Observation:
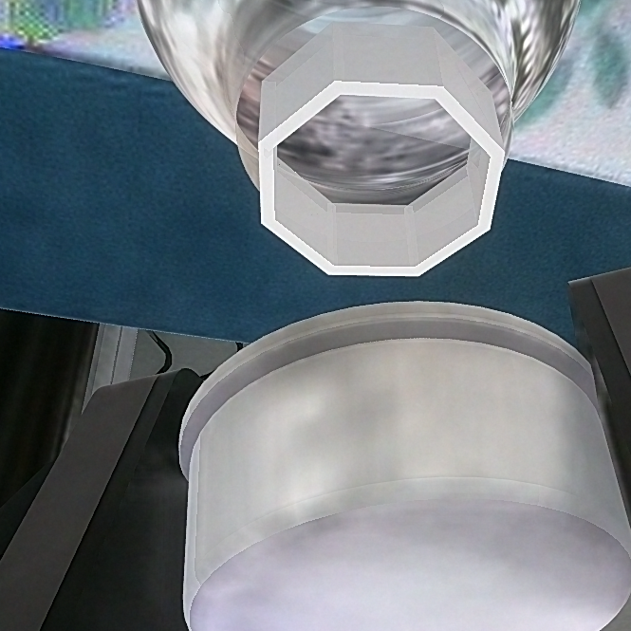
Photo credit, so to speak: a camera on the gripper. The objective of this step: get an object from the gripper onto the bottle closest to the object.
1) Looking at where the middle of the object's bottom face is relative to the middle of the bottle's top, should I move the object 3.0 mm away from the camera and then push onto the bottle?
No. Tilt the object's back end 3° towards the camera, pivoting on its leading end. Then make that move, and guide it straight on.
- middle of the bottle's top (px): (380, 188)
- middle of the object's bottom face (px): (397, 443)
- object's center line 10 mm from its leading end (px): (409, 564)
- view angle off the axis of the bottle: 38°
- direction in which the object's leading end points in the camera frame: [-0.11, -0.77, 0.62]
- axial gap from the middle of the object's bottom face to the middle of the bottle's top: 34.2 mm
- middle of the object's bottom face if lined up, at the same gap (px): (405, 465)
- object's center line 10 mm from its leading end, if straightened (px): (407, 561)
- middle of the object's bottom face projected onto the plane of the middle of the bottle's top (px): (374, 164)
